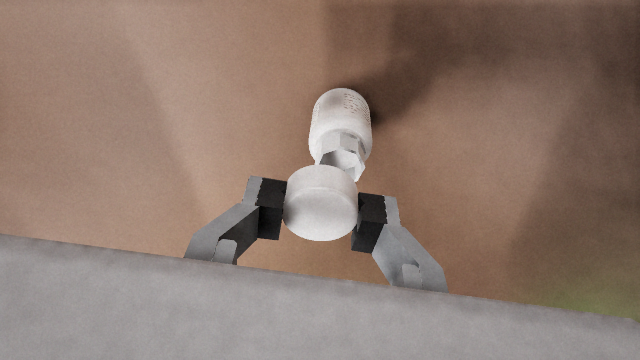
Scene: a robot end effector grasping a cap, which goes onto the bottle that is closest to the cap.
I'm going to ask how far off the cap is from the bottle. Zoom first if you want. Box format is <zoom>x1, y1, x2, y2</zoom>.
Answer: <zoom>240, 90, 400, 250</zoom>
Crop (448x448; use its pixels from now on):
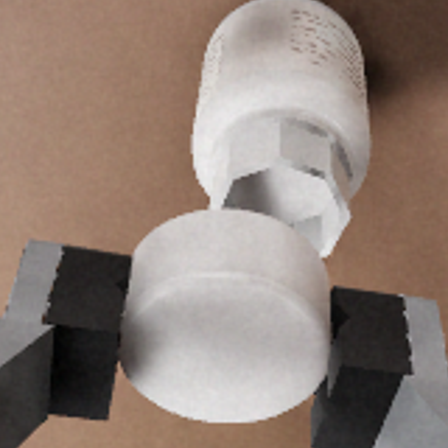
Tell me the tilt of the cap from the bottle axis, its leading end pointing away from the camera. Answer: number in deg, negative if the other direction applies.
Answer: -2
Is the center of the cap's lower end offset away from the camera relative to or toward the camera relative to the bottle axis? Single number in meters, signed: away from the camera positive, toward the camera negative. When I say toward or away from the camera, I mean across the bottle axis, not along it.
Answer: -0.007
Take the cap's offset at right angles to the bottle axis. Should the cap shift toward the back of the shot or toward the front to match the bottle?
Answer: Toward the back
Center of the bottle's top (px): [279, 216]
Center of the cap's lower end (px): [227, 285]
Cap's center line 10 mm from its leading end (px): [224, 335]
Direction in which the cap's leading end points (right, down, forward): [0.05, -0.66, 0.75]
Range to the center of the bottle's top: 16.9 cm
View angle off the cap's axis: 44°
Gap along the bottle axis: 0.026 m
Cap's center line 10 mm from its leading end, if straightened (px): [223, 333]
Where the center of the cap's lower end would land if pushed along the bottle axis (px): [236, 180]
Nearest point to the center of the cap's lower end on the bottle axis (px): [276, 323]
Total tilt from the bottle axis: 2°
